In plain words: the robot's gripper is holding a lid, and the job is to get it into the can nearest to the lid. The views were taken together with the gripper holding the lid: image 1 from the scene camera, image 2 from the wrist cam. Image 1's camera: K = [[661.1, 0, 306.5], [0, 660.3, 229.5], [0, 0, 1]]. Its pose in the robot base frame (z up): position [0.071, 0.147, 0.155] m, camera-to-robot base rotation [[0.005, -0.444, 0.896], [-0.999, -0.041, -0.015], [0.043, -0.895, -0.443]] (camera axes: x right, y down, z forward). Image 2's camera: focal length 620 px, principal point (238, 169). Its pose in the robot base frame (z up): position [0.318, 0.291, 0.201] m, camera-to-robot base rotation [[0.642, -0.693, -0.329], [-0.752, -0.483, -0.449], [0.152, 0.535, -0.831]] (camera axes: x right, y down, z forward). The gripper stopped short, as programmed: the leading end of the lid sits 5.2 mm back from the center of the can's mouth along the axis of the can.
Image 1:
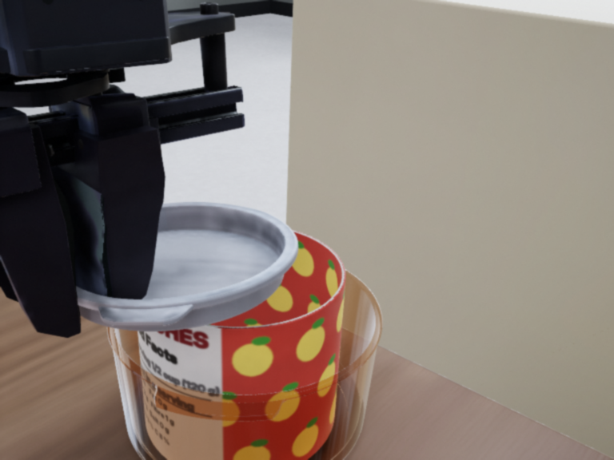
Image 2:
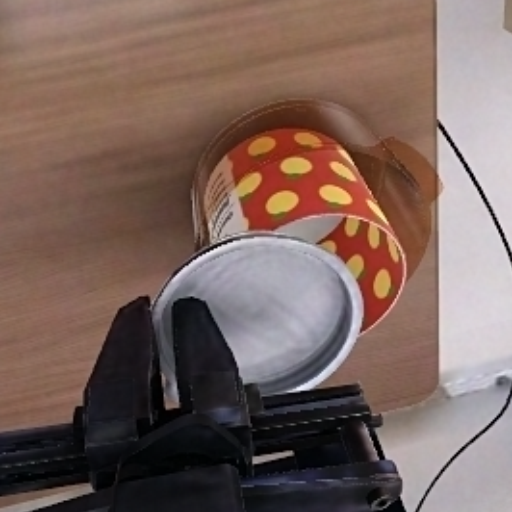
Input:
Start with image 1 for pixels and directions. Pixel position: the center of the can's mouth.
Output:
(241, 268)
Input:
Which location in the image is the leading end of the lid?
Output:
(175, 275)
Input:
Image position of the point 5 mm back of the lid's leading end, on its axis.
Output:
(173, 258)
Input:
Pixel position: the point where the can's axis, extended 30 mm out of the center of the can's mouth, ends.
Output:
(240, 173)
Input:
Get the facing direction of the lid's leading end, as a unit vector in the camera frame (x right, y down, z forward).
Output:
[0.01, 0.92, 0.39]
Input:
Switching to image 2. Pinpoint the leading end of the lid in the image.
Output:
(253, 308)
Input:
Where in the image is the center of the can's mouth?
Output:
(315, 289)
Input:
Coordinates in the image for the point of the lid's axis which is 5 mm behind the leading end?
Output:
(255, 318)
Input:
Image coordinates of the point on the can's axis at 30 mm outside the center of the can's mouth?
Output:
(342, 361)
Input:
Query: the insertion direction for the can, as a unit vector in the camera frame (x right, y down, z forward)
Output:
[-0.15, -0.54, 0.83]
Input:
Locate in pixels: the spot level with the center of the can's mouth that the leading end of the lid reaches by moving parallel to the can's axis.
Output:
(250, 296)
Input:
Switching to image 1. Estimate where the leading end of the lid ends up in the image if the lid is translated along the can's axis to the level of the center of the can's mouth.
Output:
(176, 291)
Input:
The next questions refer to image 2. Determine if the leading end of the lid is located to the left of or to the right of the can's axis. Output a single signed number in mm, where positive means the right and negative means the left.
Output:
-21.1
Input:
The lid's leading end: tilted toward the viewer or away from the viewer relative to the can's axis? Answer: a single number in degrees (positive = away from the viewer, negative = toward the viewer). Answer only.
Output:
4.6
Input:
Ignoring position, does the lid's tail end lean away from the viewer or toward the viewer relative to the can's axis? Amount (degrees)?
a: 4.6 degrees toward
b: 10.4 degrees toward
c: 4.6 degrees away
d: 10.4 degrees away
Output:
a
